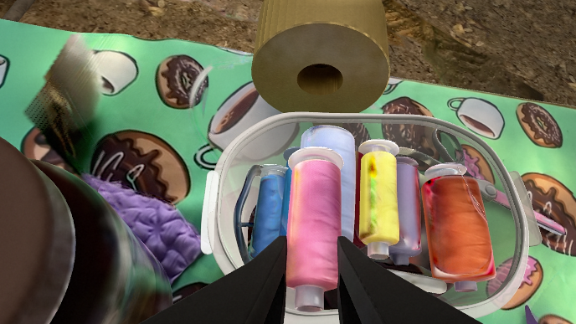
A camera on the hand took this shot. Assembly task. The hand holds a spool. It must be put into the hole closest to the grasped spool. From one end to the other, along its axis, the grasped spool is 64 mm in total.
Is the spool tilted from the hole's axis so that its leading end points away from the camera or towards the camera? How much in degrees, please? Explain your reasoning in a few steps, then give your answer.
Leading end at (315, 162)
50 mm back along its center line: (311, 271)
If it were straight, that would be at (312, 274)
The difference has a component of 2.6 px towards the camera
At about 0.6 px/mm, that's 2.6 / 0.6 = 4.3 mm
Its tail end leans asin(4.3 / 50) = 5° that way, so its leading end points away from the camera
Answer: 5° away
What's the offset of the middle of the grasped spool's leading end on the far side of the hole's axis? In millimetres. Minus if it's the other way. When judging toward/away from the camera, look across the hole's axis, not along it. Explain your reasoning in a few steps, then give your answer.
Leading end at (315, 162), hole at (319, 80)
Gap along the axis ≈ 64.0 mm
Pushed straight in, it lands at (319, 57)
Its miss has a component of 22.5 px towards the camera
Scale that way ≈ 1.33 px/mm
Offset = 22.5 / 1.33 = 16.9 mm
Answer: -16.9
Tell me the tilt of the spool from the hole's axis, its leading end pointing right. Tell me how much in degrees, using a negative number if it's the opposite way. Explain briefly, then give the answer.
Leading end at (315, 162)
50 mm back along its center line: (311, 271)
If it were straight, that would be at (312, 274)
The difference has a component of 0.4 px left
At about 2.63 px/mm, that's 0.4 / 2.63 = 0.2 mm
Its tail end leans asin(0.2 / 50) = 0° that way
Answer: 0
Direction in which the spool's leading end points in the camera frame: [0.05, -0.85, 0.53]
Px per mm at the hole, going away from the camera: 1.2
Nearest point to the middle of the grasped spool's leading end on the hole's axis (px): (316, 179)
